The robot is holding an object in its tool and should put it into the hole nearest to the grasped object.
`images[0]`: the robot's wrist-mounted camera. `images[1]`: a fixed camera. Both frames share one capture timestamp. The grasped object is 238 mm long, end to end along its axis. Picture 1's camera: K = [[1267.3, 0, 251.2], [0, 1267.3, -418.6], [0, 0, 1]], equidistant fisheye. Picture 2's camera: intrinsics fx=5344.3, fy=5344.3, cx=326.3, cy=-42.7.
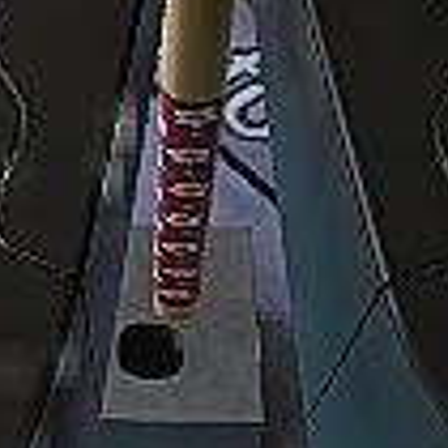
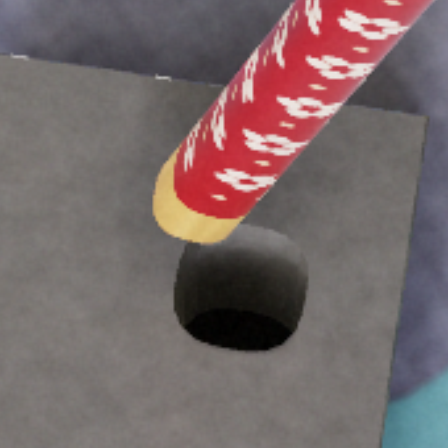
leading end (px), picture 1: [176, 302]
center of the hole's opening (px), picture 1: [150, 350]
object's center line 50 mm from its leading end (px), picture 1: [185, 189]
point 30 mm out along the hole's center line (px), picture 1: [155, 260]
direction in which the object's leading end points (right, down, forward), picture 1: [-0.07, 0.78, 0.63]
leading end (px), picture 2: [194, 203]
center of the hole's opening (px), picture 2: [240, 287]
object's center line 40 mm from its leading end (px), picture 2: [304, 71]
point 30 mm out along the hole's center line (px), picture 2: [248, 176]
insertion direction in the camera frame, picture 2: [-0.04, 0.36, 0.93]
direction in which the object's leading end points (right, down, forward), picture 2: [-0.24, 0.31, 0.92]
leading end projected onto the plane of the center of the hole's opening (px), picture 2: [192, 235]
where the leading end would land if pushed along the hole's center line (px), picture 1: [174, 327]

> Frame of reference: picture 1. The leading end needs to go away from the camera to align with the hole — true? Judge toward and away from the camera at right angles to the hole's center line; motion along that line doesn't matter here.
no

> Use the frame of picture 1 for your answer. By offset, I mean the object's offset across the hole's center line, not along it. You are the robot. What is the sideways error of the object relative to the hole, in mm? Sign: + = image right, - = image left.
+3.8 mm

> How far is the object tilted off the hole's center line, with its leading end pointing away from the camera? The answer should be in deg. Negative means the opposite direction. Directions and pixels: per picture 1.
12

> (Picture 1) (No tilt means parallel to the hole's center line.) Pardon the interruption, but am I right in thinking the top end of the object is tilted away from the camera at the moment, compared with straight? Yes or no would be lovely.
No

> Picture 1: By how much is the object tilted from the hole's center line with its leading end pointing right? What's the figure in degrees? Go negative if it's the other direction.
0
